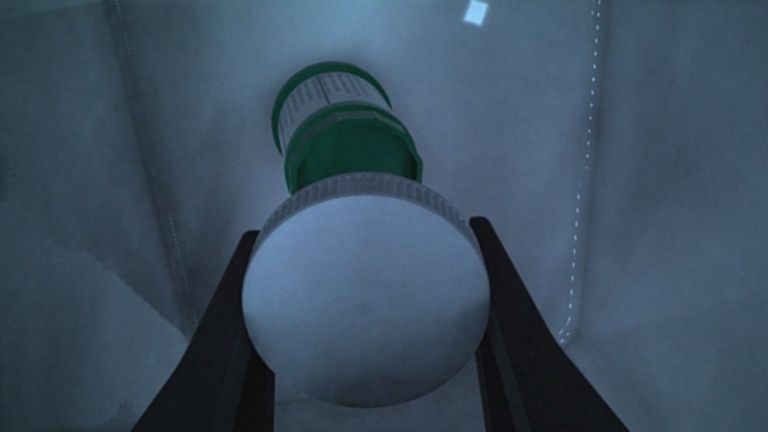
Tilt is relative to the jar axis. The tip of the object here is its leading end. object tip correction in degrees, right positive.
-9.2
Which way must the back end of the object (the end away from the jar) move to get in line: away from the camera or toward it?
Away from the camera
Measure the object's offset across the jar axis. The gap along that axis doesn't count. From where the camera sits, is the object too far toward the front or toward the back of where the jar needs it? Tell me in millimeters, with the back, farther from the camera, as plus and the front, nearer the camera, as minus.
-9.4 mm
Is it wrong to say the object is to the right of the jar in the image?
Yes
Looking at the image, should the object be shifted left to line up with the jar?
No
